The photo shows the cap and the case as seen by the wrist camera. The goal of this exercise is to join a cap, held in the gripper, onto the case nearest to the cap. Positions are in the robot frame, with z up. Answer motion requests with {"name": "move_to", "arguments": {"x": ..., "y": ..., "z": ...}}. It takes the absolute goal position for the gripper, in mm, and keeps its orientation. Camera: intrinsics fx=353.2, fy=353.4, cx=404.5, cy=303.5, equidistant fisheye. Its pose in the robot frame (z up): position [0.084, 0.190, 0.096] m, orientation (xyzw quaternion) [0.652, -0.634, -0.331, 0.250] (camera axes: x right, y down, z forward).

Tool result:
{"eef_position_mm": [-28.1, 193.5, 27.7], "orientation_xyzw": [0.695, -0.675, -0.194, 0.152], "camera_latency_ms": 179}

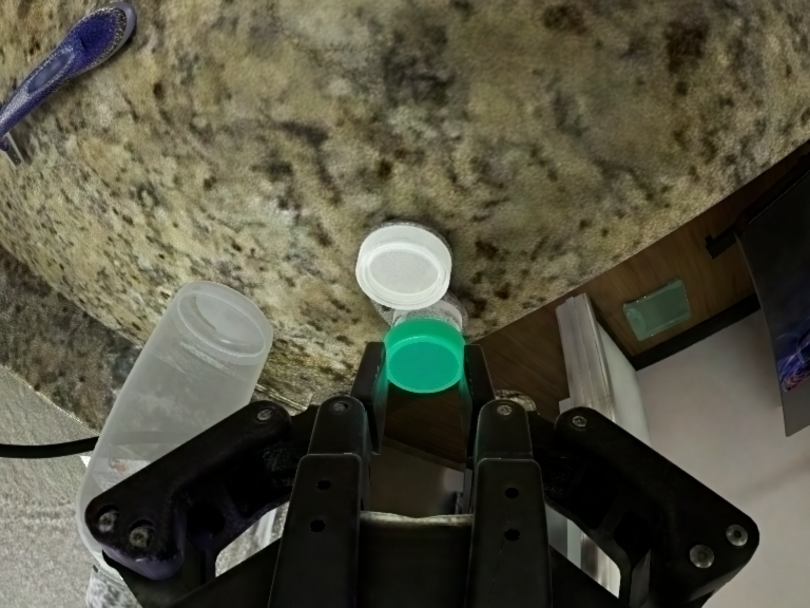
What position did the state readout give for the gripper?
[-28.1, 193.5, 27.7]
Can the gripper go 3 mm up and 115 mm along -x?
{"name": "move_to", "arguments": {"x": -143.1, "y": 193.5, "z": 30.7}}
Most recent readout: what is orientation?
[0.695, -0.675, -0.194, 0.152]
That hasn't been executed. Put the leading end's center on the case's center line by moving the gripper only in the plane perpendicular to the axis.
{"name": "move_to", "arguments": {"x": -29.8, "y": 193.3, "z": 27.7}}
